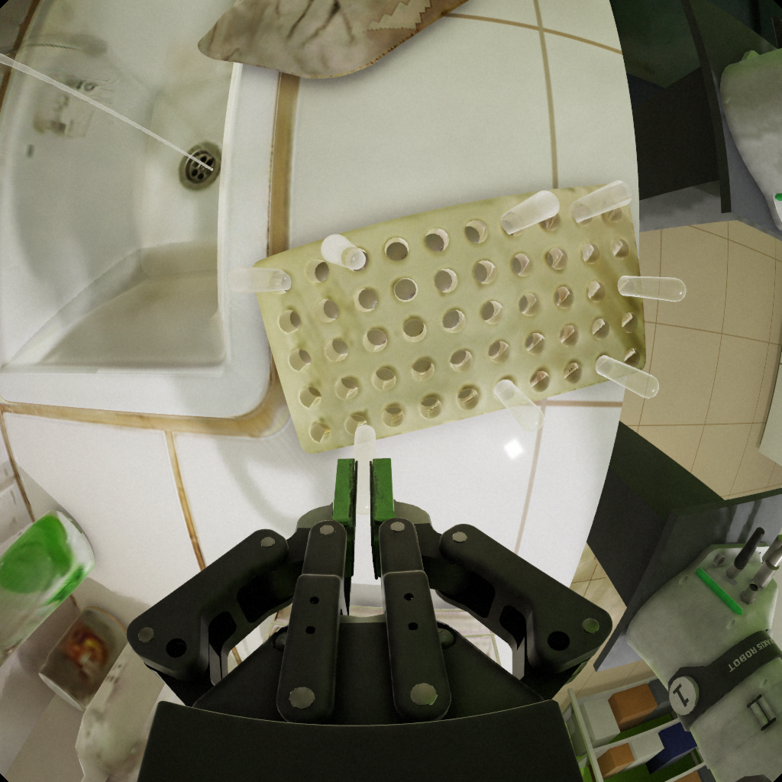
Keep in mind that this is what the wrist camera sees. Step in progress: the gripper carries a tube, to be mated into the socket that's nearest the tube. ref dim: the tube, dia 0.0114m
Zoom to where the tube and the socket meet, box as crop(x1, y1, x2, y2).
crop(300, 380, 400, 480)
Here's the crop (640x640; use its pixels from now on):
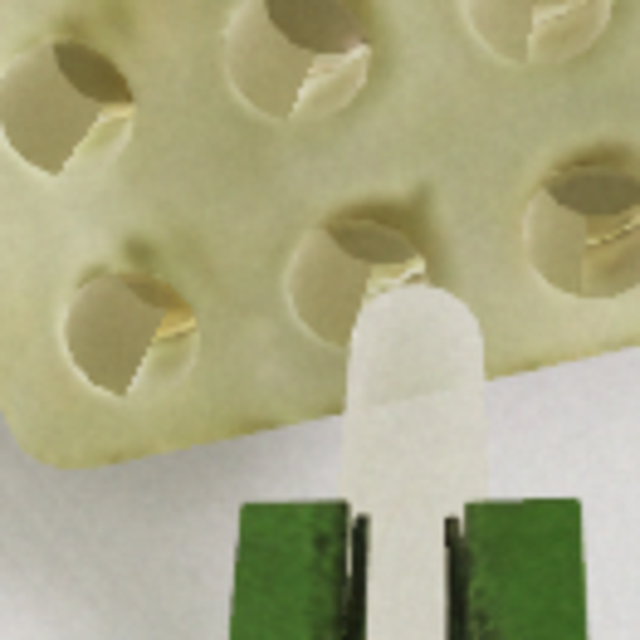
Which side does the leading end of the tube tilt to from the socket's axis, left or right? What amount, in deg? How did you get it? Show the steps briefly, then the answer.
Leading end at [416, 343]
30 mm back along its center line: [412, 502]
If it were straight, that would be at [382, 499]
The difference has a component of 30.6 px right
At about 13.46 px/mm, that's 30.6 / 13.46 = 2.3 mm
Its rear end leans asin(2.3 / 30) = 4° that way, so its leading end points left
Answer: 4° left
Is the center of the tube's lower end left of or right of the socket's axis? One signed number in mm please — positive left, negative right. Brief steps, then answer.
Leading end at [416, 343], socket at [358, 285]
Gap along the axis ≈ 3.4 mm
Pushed straight in, it lands at [420, 328]
Its miss has a component of 70.6 px right
Scale that way ≈ 11.51 px/mm
Offset = 70.6 / 11.51 = 6.1 mm
Answer: -6.1
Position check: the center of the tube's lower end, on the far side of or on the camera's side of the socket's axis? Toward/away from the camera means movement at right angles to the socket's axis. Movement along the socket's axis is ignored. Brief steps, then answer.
Leading end at [416, 343], socket at [358, 285]
Gap along the axis ≈ 3.4 mm
Pushed straight in, it lands at [420, 328]
Its miss has a component of 26.2 px away from the camera
Scale that way ≈ 10.6 px/mm
Offset = 26.2 / 10.6 = 2.5 mm
Answer: Far side
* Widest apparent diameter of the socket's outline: 142 px
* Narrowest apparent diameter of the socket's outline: 129 px
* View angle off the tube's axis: 23°
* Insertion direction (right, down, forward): [0.02, -0.28, 0.96]
